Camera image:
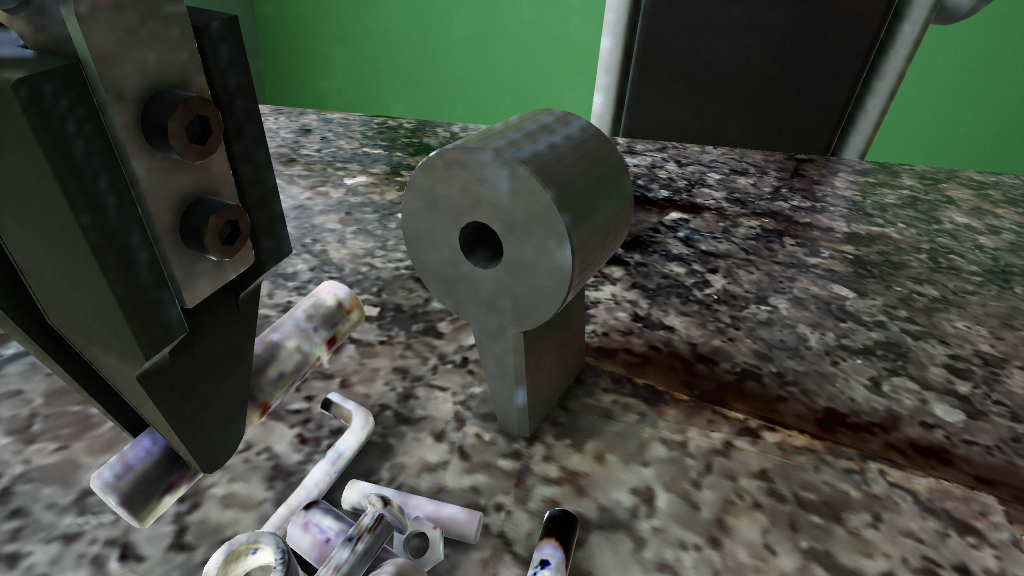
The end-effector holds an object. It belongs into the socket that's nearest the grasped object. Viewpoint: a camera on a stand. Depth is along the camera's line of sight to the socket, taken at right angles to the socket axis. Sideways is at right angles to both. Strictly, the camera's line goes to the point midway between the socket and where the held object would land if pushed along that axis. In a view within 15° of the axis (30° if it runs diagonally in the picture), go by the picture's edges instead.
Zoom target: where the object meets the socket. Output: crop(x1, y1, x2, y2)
crop(270, 0, 720, 450)
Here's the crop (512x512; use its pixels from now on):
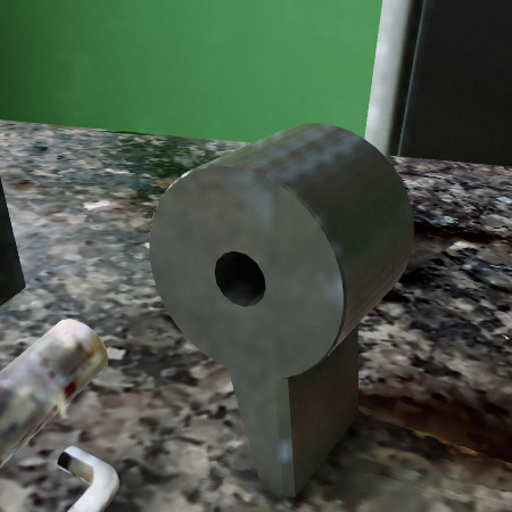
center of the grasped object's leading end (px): (86, 342)
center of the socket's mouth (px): (239, 279)
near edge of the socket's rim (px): (259, 266)
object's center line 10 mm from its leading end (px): (40, 382)
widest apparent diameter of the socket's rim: 60 px
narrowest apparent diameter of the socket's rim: 45 px
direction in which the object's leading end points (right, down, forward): [0.50, -0.58, 0.64]
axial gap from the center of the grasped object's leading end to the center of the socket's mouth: 41.1 mm
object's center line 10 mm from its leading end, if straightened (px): (37, 372)
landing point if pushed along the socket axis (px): (229, 251)

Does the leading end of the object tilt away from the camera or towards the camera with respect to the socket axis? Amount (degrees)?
8 degrees towards

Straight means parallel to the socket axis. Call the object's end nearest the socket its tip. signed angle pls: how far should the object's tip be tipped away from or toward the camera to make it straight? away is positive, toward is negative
+8°

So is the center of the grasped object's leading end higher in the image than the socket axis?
yes

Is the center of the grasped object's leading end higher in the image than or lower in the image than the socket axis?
higher

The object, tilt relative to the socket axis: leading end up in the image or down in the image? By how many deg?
8 degrees up
